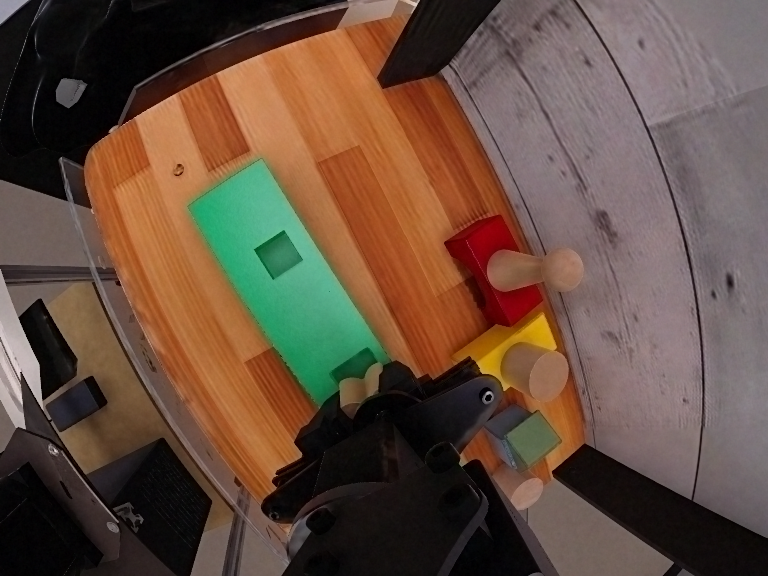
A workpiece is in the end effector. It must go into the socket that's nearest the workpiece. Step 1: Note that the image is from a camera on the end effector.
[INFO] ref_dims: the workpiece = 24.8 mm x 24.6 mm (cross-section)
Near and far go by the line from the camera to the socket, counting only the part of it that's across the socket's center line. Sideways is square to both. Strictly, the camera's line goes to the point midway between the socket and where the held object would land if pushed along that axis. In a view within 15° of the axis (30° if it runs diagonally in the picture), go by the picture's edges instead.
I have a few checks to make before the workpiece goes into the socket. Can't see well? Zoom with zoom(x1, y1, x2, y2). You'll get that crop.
zoom(300, 300, 440, 440)
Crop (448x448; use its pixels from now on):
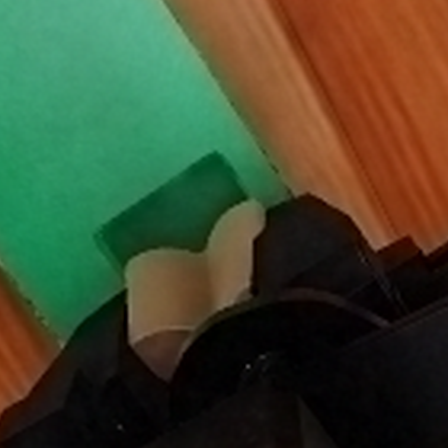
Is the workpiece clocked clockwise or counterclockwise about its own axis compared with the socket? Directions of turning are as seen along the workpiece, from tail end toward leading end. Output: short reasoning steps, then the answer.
Across its leading end, its midline runs from (158, 318) to (289, 252)
Matched to the socket, that would run from (161, 321) to (287, 248)
So it's rolled about 4° clockwise
Answer: Clockwise
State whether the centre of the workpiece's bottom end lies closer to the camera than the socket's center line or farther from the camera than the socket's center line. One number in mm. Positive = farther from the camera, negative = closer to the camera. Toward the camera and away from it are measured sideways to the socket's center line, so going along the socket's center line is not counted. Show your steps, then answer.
Leading end at (223, 285), socket at (196, 252)
Gap along the axis ≈ 4.9 mm
Pushed straight in, it lands at (218, 276)
Its miss has a component of 31.9 px farther from the camera
Scale that way ≈ 5.55 px/mm
Offset = 31.9 / 5.55 = 5.7 mm
Answer: 5.7
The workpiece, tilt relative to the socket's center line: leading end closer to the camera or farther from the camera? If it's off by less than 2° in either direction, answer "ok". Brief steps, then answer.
Leading end at (223, 285)
10 mm back along its center line: (229, 316)
If it were straight, that would be at (236, 305)
The difference has a component of 6.6 px farther from the camera
At about 5.82 px/mm, that's 6.6 / 5.82 = 1.1 mm
Its tail end leans asin(1.1 / 10) = 6° that way, so its leading end points closer to the camera
Answer: Closer
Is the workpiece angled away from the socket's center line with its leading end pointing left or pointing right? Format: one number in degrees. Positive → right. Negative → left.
10
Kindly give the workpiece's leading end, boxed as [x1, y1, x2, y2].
[121, 193, 322, 370]
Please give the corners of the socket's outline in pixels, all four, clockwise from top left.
(88, 234), (218, 146), (300, 267), (175, 352)
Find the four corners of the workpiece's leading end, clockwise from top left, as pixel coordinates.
(121, 261), (255, 193), (322, 307), (193, 370)
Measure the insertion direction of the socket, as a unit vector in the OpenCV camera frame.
[-0.23, -0.04, 0.97]
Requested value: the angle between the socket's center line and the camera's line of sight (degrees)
20°
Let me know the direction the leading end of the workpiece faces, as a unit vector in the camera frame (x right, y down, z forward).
[-0.14, -0.22, 0.97]
